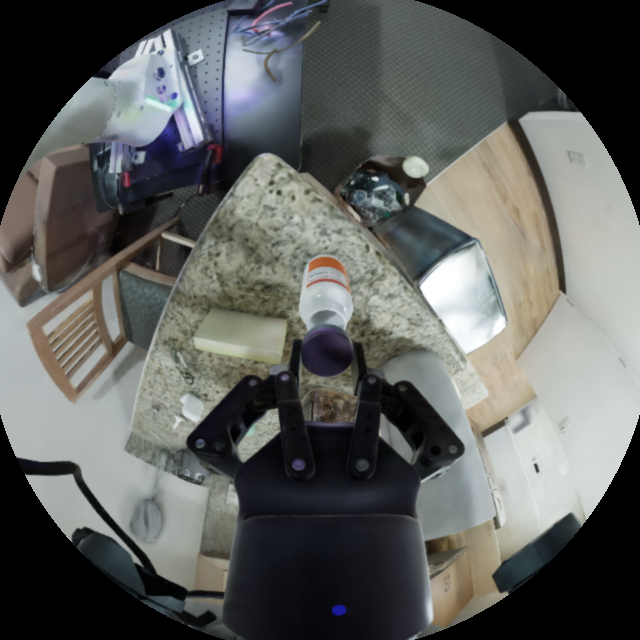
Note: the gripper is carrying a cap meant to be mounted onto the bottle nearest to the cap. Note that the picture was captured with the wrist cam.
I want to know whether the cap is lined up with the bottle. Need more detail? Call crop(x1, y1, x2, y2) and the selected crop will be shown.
crop(280, 280, 380, 380)
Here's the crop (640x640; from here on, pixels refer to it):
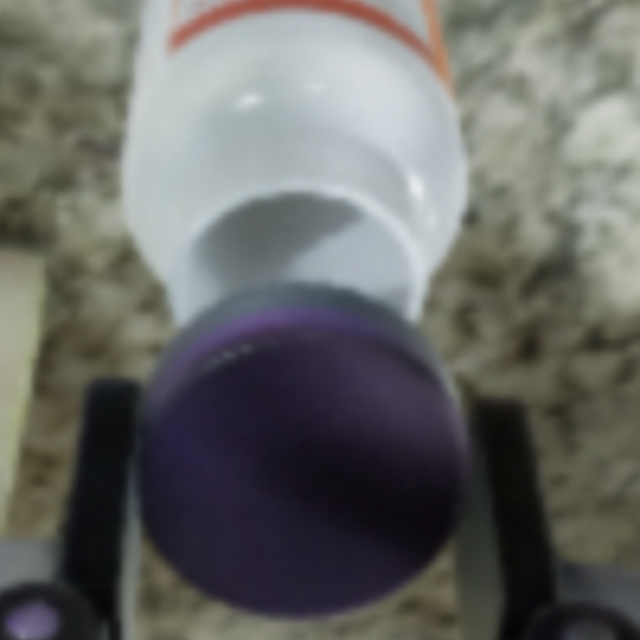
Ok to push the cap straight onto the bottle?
No. Swing the cap's rear end 16 degrees away from the camera, pivoting on its leading end. Move the cap 4.4 mm toward the camera. Then push it straight on.
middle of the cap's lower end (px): x=298, y=429
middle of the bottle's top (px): x=297, y=288
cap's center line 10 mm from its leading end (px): x=301, y=470
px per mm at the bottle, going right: 7.6
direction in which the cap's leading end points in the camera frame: [-0.01, -0.37, 0.93]
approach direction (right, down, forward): [0.01, -0.60, 0.80]
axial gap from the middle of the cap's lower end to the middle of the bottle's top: 22.0 mm
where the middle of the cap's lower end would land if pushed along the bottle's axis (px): x=295, y=314
